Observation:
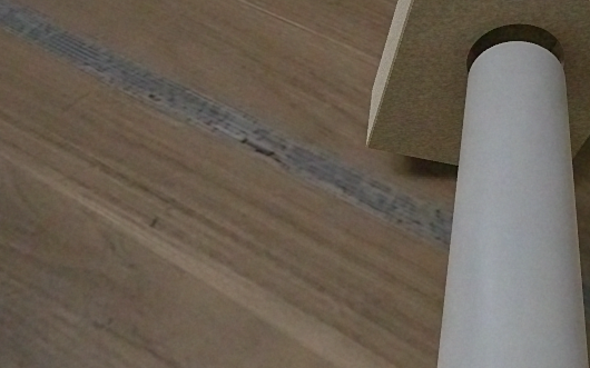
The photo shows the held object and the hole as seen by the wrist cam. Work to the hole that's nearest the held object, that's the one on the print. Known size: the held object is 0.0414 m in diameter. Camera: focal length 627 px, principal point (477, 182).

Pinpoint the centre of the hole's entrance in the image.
(515, 63)
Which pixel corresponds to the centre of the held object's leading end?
(516, 80)
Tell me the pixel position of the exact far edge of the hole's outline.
(518, 98)
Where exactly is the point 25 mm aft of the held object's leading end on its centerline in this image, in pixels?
(515, 117)
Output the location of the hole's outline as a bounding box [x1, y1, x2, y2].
[466, 24, 564, 98]
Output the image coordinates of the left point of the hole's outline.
(466, 68)
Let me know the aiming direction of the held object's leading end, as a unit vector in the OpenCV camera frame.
[0.05, -0.71, 0.71]
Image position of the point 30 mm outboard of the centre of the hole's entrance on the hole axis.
(520, 112)
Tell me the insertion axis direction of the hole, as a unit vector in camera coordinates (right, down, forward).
[-0.02, -0.79, 0.61]
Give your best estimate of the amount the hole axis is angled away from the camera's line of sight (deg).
42
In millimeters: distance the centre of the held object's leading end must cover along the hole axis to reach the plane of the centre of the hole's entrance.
11 mm
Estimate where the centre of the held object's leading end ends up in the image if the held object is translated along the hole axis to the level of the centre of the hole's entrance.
(514, 63)
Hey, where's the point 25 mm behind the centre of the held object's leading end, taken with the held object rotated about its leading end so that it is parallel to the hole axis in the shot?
(520, 123)
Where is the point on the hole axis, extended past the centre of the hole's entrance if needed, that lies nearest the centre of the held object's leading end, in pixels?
(517, 81)
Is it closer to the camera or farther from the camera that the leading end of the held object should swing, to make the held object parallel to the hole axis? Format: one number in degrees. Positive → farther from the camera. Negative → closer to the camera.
-8
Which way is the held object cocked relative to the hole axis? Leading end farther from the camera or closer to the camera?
farther
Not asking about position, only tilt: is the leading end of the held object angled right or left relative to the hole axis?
right
